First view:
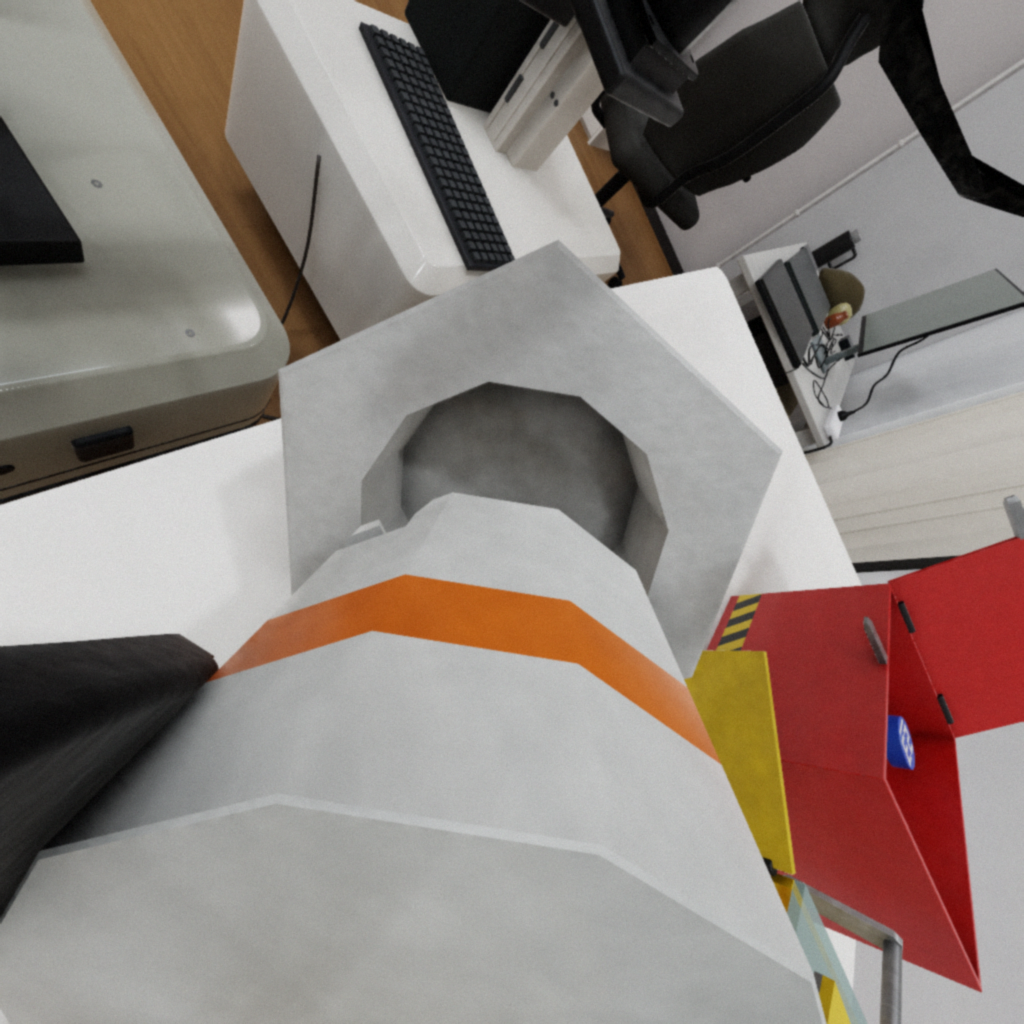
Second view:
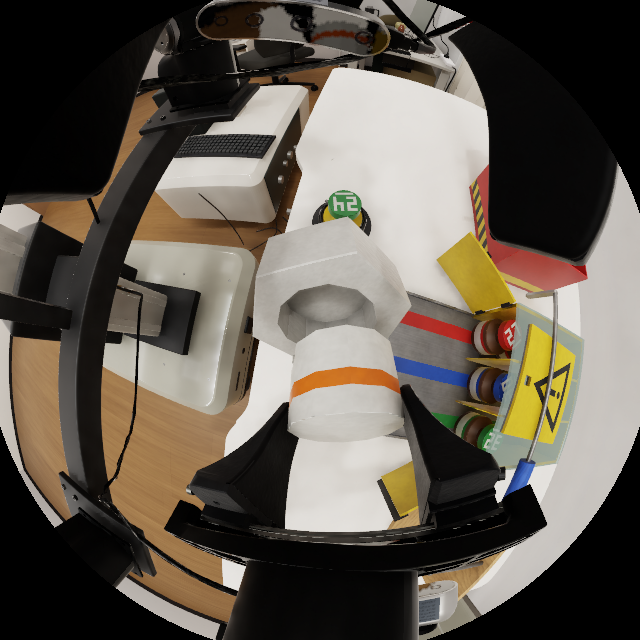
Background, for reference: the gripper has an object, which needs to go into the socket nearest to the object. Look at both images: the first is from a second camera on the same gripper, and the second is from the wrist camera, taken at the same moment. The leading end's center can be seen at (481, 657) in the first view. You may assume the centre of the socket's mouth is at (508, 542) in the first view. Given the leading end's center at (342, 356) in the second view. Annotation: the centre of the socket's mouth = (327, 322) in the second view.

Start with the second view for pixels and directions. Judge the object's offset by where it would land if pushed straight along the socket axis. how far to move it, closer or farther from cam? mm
closer, 12 mm
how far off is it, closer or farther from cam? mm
farther, 12 mm
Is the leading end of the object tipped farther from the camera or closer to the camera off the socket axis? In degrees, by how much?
0.6 degrees farther
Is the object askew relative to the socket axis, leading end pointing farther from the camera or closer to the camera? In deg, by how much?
0.6 degrees farther
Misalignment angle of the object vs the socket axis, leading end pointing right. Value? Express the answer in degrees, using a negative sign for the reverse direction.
0.3
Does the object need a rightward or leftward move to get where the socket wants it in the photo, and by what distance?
Leftward, 8 mm
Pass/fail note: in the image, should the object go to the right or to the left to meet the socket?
To the left
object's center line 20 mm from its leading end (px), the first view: (463, 755)
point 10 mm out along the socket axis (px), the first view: (505, 565)
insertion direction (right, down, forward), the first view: [0.06, -0.37, 0.93]
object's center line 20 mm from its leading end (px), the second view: (344, 385)
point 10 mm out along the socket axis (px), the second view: (328, 335)
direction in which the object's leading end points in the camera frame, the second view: [0.00, -0.75, 0.67]
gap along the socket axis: 19 mm
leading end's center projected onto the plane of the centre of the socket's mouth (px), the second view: (340, 333)
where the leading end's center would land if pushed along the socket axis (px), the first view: (492, 598)
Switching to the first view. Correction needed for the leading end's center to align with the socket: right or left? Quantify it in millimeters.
2 mm right
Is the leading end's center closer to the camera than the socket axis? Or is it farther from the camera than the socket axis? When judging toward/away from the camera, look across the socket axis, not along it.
farther
